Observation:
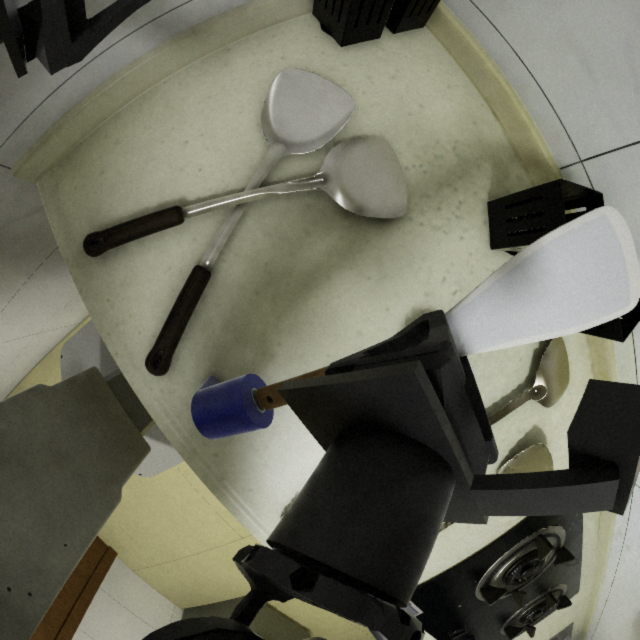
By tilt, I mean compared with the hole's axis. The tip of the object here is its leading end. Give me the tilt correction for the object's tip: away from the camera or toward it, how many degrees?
Toward the camera, 12.6°

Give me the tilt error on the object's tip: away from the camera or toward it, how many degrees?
Away from the camera, 12.6°

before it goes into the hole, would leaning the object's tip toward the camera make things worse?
no

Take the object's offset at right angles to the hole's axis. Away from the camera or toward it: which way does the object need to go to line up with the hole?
away

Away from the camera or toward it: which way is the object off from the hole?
toward
